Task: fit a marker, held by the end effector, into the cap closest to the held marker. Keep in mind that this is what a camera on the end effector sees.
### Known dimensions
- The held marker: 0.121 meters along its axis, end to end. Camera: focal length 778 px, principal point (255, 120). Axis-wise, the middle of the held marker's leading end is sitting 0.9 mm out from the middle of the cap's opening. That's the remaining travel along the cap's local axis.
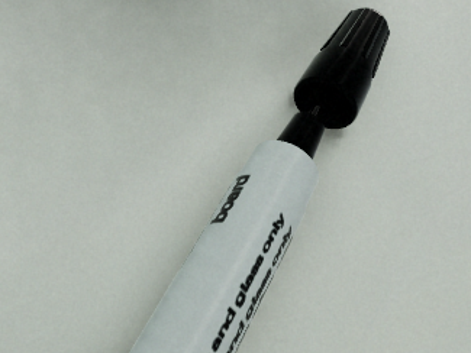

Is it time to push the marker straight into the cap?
Yes. It's lined up and straight, so push it straight in.
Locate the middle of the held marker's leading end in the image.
(317, 108)
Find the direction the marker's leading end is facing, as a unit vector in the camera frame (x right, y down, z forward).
[0.40, -0.65, 0.65]
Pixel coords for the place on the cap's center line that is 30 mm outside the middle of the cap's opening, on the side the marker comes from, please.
(273, 197)
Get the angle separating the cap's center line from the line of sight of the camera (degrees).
47°
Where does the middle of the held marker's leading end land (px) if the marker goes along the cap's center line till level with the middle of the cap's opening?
(318, 105)
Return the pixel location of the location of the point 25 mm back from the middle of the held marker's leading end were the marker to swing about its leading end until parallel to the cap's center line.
(274, 184)
